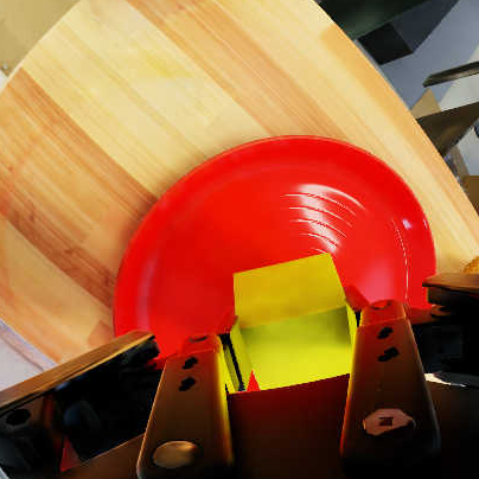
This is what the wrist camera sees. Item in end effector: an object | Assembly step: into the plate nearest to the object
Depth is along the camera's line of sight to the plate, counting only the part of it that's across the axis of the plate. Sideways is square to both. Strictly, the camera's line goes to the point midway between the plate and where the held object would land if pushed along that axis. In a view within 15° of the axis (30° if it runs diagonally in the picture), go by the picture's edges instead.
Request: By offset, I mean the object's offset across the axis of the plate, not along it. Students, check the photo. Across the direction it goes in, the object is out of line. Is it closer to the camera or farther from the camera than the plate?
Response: Closer
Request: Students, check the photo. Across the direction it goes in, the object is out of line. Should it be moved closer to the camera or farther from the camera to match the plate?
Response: Farther
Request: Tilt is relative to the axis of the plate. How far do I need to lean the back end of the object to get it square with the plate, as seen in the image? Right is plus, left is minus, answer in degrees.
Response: 17.8°
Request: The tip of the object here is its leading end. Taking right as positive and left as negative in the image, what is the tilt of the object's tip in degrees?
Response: 17.8°
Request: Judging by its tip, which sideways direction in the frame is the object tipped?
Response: Right
